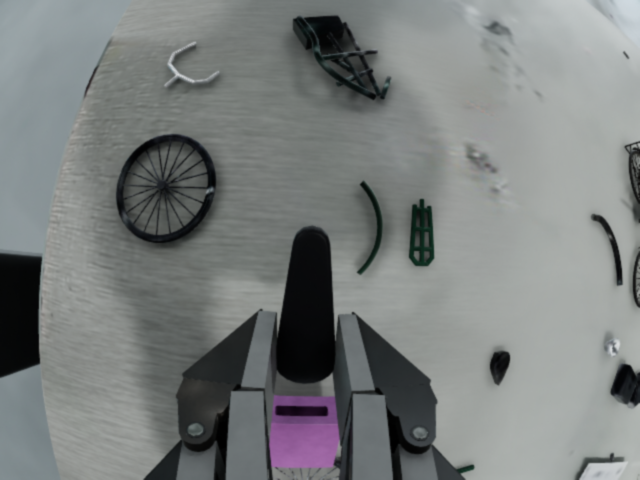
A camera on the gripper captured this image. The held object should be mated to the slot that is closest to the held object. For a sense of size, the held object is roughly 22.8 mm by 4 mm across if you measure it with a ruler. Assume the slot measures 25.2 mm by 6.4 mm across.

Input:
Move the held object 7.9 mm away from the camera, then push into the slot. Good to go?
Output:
Not yet. Tilt the held object's back end 4 degrees away from the camera, pivoting on its leading end. Twist it 2 degrees counterclockwise, as seen from its back end. Then make that move, and push it straight in.

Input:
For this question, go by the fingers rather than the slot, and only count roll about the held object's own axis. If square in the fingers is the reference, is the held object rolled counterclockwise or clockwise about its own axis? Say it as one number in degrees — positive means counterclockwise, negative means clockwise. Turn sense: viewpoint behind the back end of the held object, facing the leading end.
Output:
-1

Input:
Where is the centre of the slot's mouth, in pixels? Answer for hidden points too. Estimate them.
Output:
(301, 411)

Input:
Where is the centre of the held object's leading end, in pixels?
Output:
(304, 381)

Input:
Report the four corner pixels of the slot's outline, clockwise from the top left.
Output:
(275, 405), (327, 406), (328, 416), (274, 415)

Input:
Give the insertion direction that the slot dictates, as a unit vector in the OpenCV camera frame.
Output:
[-0.08, 0.94, 0.32]

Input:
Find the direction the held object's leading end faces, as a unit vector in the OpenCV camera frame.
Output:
[-0.06, 0.92, 0.39]

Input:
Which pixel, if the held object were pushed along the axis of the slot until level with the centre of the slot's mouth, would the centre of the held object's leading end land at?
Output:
(301, 423)

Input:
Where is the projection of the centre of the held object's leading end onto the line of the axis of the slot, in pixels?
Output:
(305, 368)
